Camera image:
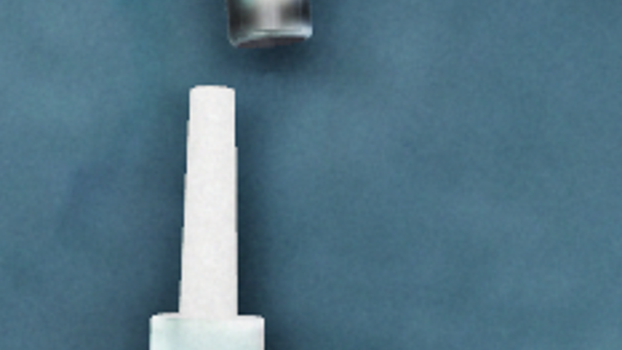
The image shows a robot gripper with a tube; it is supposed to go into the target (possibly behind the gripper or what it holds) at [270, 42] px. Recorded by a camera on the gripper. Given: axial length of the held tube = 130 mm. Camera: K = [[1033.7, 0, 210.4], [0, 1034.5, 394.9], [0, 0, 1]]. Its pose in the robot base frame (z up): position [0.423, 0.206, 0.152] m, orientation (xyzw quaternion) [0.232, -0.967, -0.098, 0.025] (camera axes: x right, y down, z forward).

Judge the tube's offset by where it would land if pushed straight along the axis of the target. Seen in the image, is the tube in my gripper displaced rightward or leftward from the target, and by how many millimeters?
Leftward, 8.3 mm
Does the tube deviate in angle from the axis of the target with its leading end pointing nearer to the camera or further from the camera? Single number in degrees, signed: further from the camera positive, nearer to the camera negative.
4
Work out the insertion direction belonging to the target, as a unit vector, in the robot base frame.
[0.53, -0.85, 0.00]
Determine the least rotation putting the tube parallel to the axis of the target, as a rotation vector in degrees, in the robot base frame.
[-3, -2, 6]
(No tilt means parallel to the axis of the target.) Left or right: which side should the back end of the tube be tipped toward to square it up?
Right
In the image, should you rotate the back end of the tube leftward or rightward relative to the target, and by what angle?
Rightward, 6°
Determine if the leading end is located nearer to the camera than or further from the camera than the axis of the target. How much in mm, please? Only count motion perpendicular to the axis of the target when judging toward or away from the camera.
Unclear from this view: probably between 7.0 mm nearer and 5.0 mm further. I'd look again from closer, or from another side.
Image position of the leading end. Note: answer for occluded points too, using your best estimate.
(212, 90)
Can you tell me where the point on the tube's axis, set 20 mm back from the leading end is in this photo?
(209, 239)
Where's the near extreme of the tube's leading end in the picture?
(211, 86)
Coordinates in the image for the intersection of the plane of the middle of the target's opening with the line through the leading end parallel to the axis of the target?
(209, 50)
